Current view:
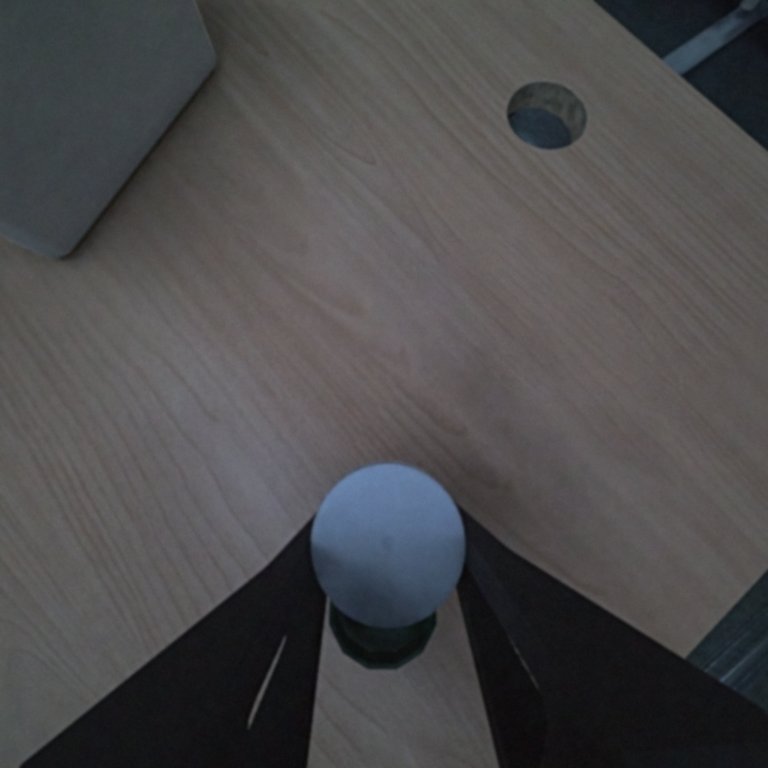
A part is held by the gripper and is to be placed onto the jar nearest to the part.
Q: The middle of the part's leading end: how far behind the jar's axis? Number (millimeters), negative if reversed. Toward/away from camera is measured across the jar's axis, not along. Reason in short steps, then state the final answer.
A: Leading end at (387, 532), jar at (382, 609)
Gap along the axis ≈ 14.6 mm
Pushed straight on, it lands at (386, 519)
Its miss has a component of 88.9 px toward the viewer
Scale that way ≈ 3.3 px/mm
Offset = 88.9 / 3.3 = 26.9 mm
So: -26.9
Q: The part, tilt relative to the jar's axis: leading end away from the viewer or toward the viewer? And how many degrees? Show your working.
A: Leading end at (387, 532)
10 mm back along its center line: (388, 544)
If it were straight, that would be at (388, 544)
The difference has a component of 0.0 px away from the viewer
At about 4.14 px/mm, that's 0.0 / 4.14 = 0.0 mm
Its tail end leans asin(0.0 / 10) = 0° that way
So: 0°
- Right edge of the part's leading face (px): (458, 530)
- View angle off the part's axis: 15°
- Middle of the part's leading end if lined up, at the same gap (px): (382, 636)
